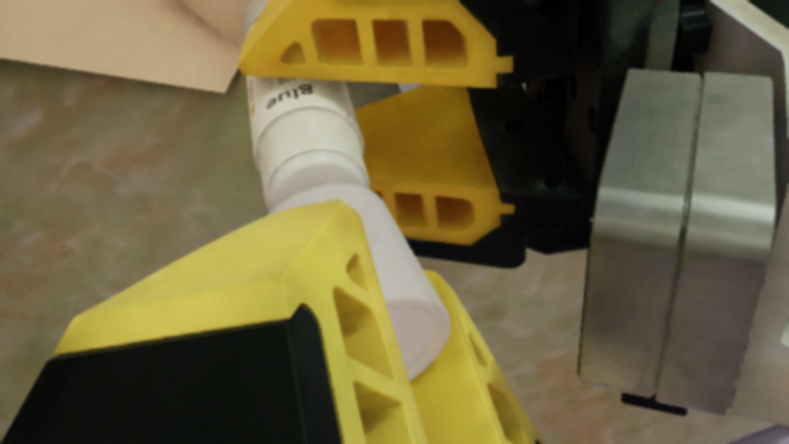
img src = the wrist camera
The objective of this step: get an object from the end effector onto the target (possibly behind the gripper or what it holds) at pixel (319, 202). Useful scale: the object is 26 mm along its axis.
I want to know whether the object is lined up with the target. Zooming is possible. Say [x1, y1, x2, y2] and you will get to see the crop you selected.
[150, 10, 480, 340]
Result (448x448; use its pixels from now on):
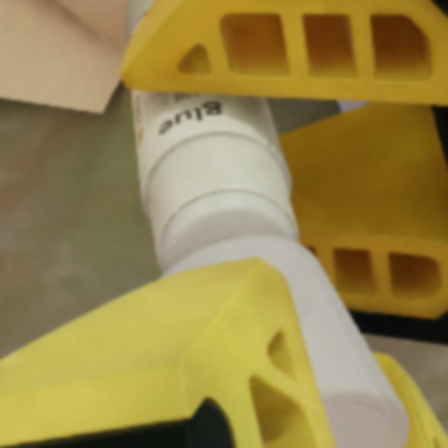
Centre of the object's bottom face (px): [232, 308]
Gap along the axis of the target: 22.3 mm
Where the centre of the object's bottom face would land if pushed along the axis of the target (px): [215, 213]

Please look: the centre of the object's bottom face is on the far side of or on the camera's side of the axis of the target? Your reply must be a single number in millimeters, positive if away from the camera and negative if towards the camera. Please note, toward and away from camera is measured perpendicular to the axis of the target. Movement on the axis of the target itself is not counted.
-9.1

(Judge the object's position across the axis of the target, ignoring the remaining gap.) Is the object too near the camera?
Yes

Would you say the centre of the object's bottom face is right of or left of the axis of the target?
Left

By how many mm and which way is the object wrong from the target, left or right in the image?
0.9 mm left

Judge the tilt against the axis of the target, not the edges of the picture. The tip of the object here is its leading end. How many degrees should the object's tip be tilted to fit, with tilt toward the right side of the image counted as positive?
11°

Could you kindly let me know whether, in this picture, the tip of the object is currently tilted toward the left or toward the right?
The tip is tilted toward the left.

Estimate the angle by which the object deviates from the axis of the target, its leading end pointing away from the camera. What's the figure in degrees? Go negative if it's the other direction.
-8

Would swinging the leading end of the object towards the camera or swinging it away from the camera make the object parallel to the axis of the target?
Away
